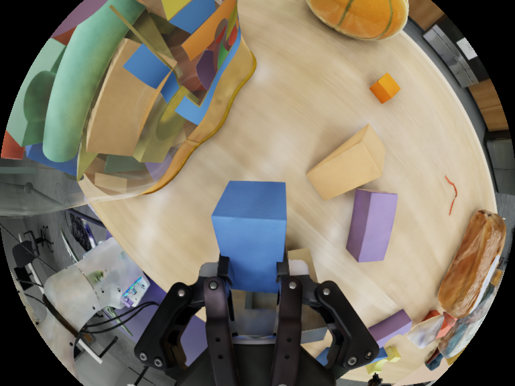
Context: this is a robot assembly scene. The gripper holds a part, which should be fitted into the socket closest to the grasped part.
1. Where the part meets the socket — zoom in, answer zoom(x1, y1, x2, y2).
zoom(100, 160, 300, 360)
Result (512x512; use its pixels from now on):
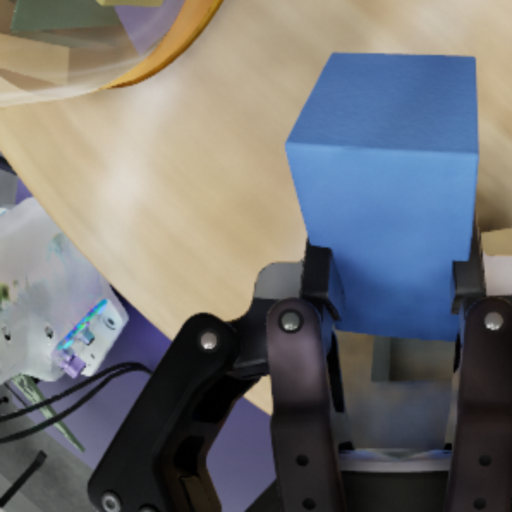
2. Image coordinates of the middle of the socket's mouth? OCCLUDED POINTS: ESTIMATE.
(434, 323)
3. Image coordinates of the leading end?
(402, 287)
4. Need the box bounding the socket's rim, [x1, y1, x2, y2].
[370, 266, 504, 382]
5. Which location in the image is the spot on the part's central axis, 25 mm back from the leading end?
(399, 240)
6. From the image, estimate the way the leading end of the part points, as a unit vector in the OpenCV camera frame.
[0.04, 0.85, 0.52]
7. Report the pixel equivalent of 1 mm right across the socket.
2.9
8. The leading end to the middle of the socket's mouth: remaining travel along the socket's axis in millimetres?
17.5 mm
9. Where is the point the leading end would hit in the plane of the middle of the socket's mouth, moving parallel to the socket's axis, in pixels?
(413, 315)
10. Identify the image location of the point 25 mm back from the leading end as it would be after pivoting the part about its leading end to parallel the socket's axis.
(385, 237)
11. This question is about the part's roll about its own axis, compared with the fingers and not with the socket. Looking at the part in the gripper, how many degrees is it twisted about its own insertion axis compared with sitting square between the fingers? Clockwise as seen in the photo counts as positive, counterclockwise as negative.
7.2°
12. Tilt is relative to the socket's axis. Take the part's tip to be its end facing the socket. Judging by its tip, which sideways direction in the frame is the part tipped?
Left
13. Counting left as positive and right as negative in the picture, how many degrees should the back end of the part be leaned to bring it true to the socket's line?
8.6°
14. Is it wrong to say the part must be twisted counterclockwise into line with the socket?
No
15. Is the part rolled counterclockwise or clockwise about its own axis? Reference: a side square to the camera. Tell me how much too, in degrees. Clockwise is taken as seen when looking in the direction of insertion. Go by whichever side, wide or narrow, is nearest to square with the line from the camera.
10.1° clockwise
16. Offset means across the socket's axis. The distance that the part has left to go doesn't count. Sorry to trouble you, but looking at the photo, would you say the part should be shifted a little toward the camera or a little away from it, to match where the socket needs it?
toward
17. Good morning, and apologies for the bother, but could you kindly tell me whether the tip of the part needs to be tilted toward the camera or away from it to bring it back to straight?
Toward
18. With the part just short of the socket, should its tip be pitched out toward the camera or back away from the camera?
Out toward the camera
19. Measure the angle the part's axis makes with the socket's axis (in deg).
10.4
